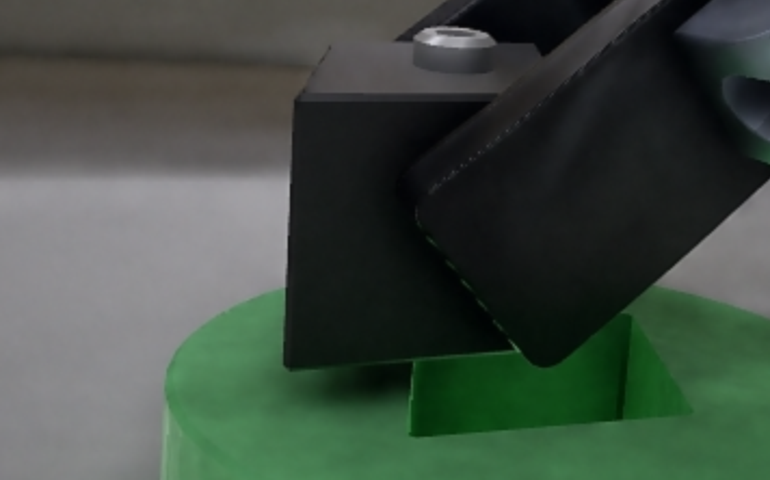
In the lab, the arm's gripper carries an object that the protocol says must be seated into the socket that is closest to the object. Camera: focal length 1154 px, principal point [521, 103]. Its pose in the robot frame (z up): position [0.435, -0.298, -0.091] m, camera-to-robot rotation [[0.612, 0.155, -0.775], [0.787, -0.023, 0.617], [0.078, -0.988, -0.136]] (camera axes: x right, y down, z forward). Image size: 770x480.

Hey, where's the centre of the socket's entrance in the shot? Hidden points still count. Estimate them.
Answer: [537, 365]
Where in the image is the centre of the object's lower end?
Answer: [417, 305]
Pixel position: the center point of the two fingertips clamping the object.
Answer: [414, 222]
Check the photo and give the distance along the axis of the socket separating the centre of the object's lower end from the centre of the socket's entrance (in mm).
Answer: 5
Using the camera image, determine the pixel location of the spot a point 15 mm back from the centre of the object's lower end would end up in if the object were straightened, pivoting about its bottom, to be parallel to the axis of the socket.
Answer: [427, 159]
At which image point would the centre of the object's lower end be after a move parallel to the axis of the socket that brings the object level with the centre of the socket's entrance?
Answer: [414, 352]
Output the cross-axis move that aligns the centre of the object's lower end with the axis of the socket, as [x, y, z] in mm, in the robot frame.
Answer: [8.6, 9.1, 0.0]
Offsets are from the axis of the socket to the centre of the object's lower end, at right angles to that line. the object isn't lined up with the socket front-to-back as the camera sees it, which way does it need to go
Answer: forward, toward the camera
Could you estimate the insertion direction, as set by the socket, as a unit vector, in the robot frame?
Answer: [0.00, 0.00, -1.00]
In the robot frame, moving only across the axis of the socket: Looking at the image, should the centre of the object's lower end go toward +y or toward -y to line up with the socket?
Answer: +y
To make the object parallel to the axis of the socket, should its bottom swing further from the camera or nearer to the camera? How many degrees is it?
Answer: 5° nearer
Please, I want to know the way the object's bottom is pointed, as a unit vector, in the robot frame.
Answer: [-0.07, 0.05, -1.00]
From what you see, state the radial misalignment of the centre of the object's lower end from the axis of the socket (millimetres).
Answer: 13
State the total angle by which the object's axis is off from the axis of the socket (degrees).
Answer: 5
